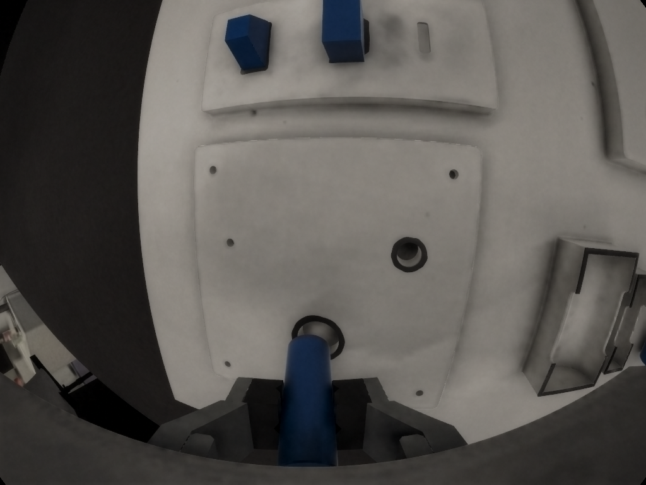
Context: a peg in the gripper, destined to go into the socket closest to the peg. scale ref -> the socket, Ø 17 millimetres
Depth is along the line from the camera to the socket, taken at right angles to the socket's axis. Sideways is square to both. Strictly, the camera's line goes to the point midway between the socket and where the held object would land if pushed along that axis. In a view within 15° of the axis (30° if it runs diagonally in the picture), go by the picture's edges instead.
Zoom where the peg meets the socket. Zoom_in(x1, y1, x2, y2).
zoom_in(170, 235, 420, 485)
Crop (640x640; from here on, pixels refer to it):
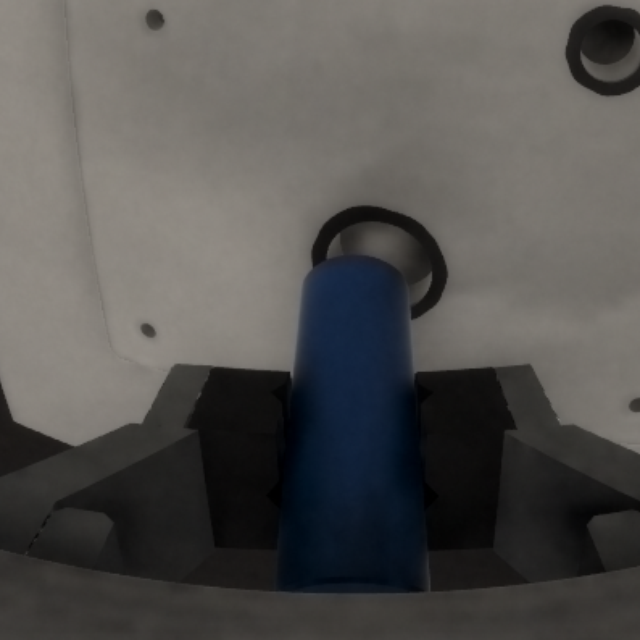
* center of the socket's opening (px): (378, 268)
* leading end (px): (355, 292)
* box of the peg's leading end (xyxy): [301, 252, 408, 328]
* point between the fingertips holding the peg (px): (353, 410)
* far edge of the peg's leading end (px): (338, 326)
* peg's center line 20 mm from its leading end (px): (354, 395)
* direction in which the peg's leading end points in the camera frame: [-0.03, -0.37, 0.93]
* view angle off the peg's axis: 44°
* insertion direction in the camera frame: [0.21, -0.19, 0.96]
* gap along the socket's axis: 7.0 mm
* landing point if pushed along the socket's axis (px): (366, 269)
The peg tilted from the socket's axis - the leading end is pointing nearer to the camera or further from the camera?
nearer
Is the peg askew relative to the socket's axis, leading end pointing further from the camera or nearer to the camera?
nearer
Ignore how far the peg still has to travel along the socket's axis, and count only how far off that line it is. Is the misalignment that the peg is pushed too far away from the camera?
Yes
